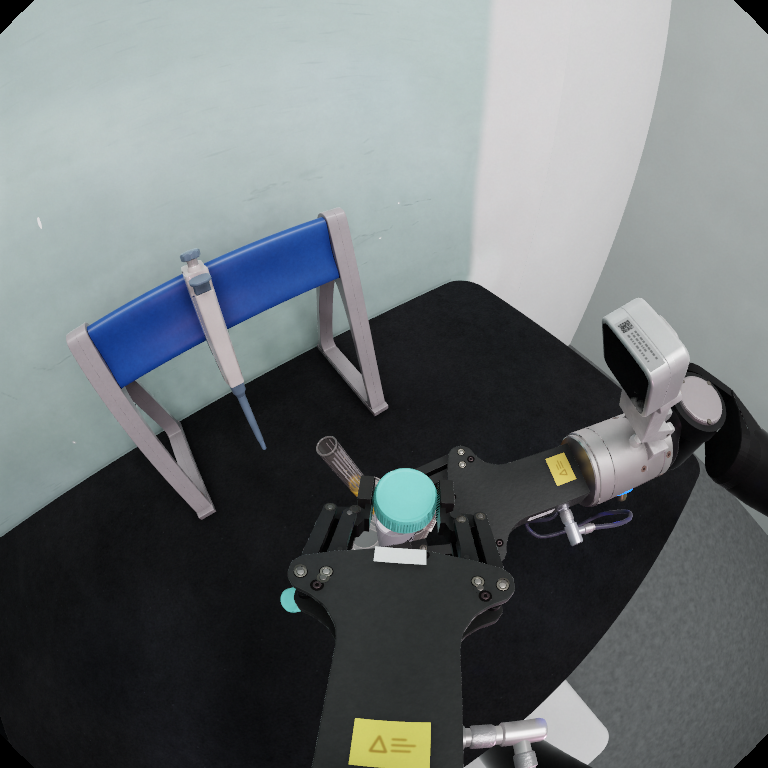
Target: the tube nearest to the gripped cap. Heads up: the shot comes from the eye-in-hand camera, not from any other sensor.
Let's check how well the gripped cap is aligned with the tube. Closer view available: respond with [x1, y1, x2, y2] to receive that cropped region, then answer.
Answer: [340, 470, 460, 590]
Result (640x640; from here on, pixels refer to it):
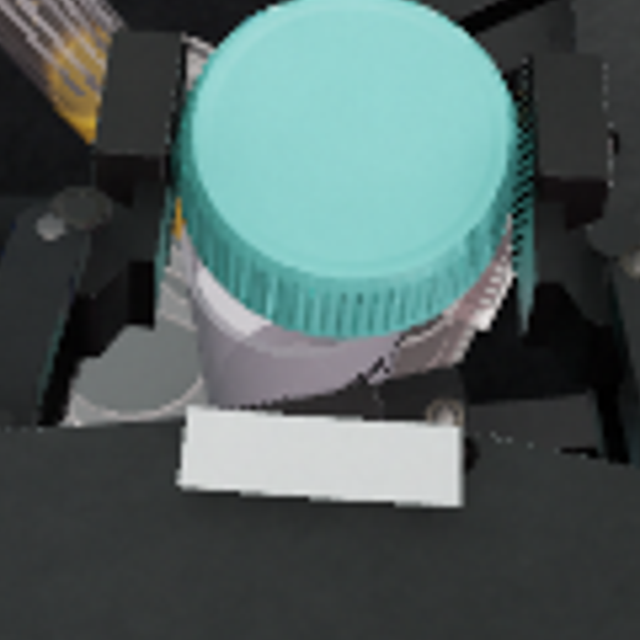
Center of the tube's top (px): (302, 243)
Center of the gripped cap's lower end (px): (345, 184)
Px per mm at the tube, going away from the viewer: 8.0
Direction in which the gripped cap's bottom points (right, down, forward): [0.00, 0.66, 0.75]
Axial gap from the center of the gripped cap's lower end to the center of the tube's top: 27.1 mm
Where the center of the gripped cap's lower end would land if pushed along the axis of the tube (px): (335, 261)
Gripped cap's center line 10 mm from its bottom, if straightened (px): (349, 150)

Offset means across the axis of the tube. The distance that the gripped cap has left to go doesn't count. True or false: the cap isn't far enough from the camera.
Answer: True

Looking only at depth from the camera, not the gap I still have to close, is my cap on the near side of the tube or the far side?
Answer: It's on the near side.

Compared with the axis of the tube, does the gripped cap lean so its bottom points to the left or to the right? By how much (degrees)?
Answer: 0°
